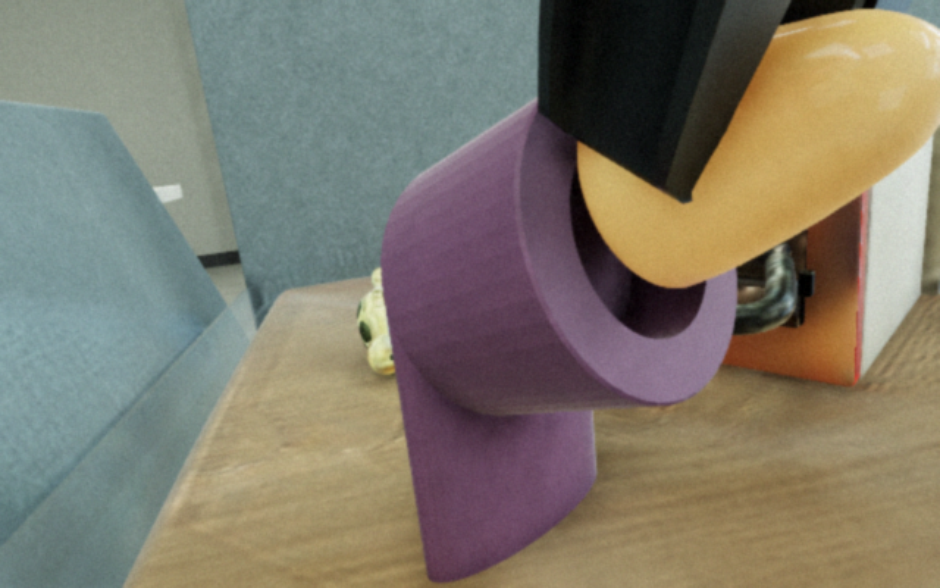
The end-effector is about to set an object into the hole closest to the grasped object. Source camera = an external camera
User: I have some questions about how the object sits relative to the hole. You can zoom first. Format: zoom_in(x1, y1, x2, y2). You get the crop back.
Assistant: zoom_in(370, 0, 940, 570)
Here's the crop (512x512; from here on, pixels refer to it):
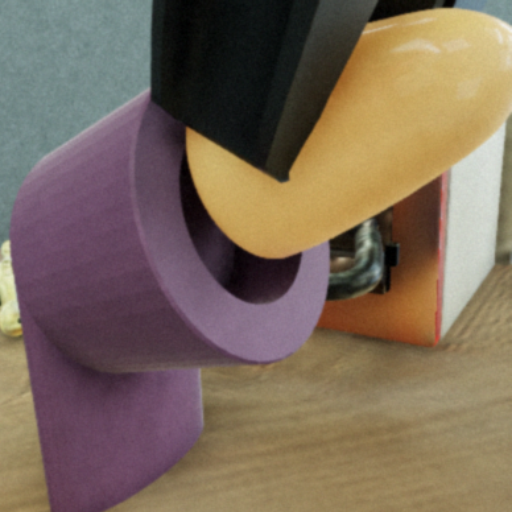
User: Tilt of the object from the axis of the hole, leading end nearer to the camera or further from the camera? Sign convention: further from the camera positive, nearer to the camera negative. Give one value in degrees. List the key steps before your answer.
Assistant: If it were straight, the object would be seen about 58° from end-on
It's seen about 54° from end-on
Its back end leans 58 - 54 = 4° nearer to the camera, so its leading end points further from the camera
Answer: +4
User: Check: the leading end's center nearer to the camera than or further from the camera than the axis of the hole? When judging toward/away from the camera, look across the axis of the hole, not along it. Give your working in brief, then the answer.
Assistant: Leading end at (250, 169), hole at (247, 209)
Gap along the axis ≈ 1.8 mm
Pushed straight in, it lands at (243, 172)
Its miss has a component of 8.7 px further from the camera
Scale that way ≈ 2.92 px/mm
Offset = 8.7 / 2.92 = 3.0 mm
Answer: further
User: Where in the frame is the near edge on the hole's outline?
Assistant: (188, 233)
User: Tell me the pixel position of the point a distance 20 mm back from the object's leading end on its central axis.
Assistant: (343, 127)
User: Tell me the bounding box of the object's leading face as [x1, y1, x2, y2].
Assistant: [180, 83, 309, 258]
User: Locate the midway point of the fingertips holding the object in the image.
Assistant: (276, 142)
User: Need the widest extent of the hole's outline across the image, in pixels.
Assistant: 192
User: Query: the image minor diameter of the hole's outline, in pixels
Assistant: 113
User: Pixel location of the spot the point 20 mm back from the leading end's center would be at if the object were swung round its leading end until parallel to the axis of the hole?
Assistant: (349, 130)
